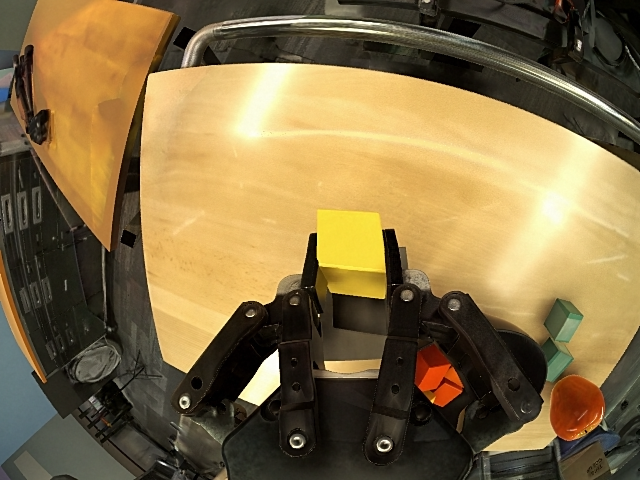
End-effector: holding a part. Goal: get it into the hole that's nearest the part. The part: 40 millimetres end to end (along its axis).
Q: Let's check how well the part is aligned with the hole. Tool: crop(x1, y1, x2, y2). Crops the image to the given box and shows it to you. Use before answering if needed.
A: crop(270, 190, 480, 400)
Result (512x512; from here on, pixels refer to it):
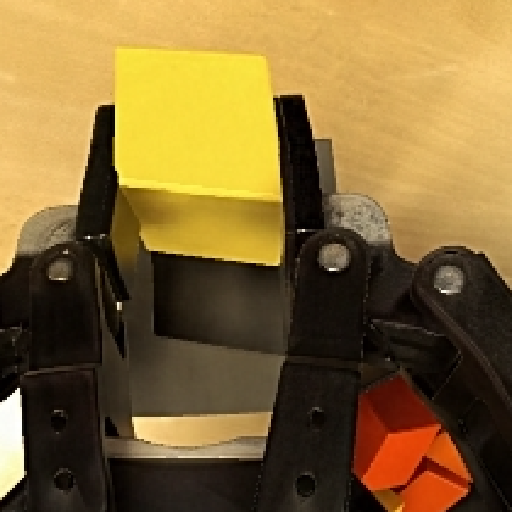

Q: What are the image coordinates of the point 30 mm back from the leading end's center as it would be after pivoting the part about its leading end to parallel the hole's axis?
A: (216, 150)

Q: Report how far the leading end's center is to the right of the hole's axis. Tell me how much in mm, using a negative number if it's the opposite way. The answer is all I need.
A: -2

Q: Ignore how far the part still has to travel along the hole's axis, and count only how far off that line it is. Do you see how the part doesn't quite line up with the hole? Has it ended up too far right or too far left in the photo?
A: It's ended up too far left.

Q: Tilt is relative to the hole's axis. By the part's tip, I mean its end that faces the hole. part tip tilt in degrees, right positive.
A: 7

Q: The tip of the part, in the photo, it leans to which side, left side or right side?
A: right

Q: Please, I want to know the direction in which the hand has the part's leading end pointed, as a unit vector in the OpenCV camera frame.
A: [0.19, 0.49, 0.85]

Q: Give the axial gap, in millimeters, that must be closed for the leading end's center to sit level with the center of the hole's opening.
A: Unclear from nearly end-on: roughly 0 to 18 mm. A look from the side would help.

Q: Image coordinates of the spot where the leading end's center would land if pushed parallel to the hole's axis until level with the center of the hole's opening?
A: (208, 203)

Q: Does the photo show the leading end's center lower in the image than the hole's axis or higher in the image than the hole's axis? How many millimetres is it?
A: higher, 19 mm

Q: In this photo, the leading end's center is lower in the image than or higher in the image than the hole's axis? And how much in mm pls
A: higher, 19 mm

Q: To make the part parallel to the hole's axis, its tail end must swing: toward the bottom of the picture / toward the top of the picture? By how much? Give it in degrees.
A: down, 6°

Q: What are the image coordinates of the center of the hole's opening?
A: (220, 276)

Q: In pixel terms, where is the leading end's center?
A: (209, 196)
